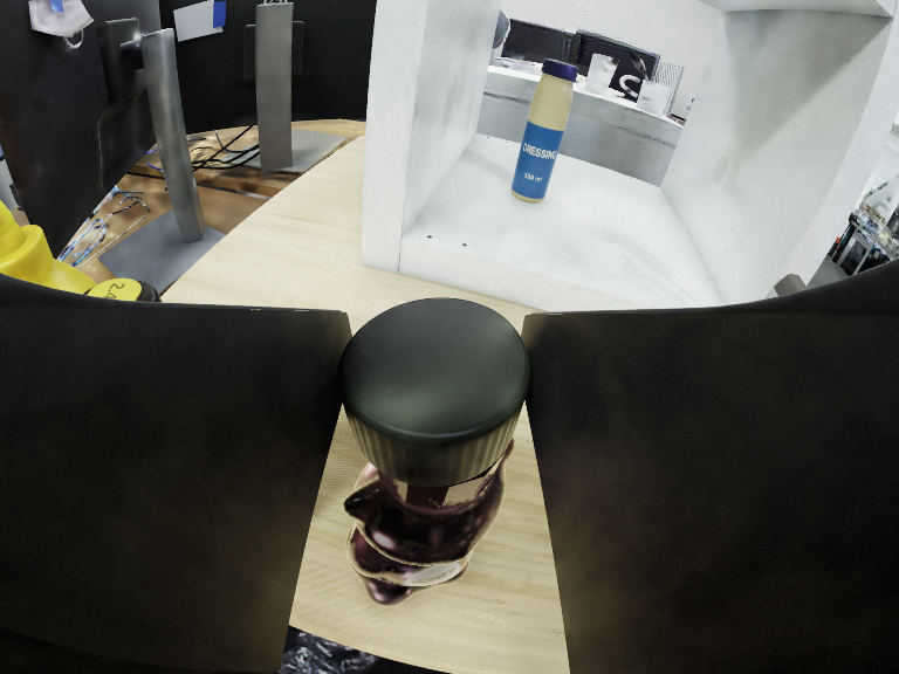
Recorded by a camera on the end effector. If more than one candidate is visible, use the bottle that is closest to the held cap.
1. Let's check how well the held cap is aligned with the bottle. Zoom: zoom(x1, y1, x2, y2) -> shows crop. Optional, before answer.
zoom(250, 260, 570, 580)
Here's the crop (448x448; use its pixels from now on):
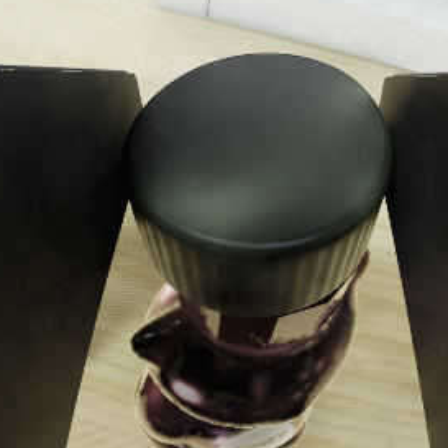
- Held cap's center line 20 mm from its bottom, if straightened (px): [274, 127]
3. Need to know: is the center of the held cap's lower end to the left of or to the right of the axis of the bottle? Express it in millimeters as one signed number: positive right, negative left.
-2.2
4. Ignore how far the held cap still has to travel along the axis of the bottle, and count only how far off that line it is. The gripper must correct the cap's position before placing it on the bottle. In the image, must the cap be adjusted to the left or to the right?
To the right
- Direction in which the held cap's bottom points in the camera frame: [-0.01, 0.66, 0.75]
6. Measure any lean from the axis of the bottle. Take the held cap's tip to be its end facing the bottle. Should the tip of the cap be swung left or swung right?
It should be swung left.
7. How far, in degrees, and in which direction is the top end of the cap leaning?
7° to the left
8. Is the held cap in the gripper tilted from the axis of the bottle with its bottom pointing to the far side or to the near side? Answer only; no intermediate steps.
Far side
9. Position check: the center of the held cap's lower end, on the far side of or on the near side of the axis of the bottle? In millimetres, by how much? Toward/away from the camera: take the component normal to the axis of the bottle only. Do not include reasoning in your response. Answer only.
Near side, 0.4 mm
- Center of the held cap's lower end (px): [257, 209]
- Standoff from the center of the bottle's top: 5.4 mm
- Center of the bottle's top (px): [266, 227]
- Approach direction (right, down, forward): [-0.14, 0.70, 0.70]
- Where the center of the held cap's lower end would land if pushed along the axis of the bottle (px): [253, 226]
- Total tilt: 8°
